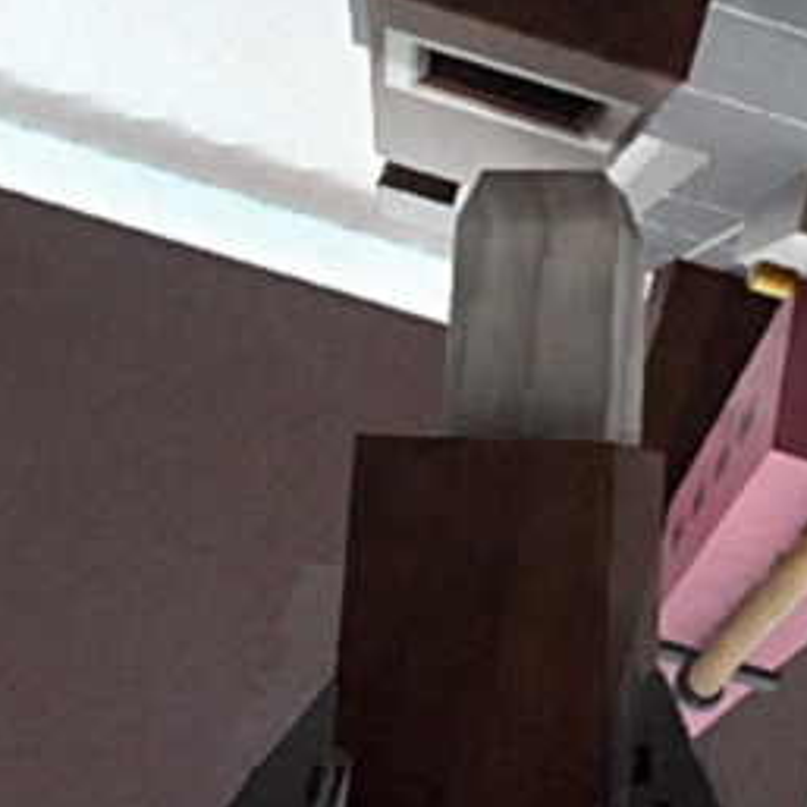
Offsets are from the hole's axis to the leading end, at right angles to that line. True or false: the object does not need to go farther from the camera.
True
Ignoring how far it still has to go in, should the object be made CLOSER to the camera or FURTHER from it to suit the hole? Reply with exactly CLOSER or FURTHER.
CLOSER
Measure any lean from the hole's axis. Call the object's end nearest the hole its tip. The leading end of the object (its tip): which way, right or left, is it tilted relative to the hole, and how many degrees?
Left, 14°
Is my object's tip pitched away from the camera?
Yes.
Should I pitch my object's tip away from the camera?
No.
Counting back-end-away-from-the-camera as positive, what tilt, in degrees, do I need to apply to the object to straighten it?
2 degrees
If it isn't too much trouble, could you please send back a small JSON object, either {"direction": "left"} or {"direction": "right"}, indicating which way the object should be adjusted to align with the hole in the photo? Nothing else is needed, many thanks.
{"direction": "left"}
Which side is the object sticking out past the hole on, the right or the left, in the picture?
right
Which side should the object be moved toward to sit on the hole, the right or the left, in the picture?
left
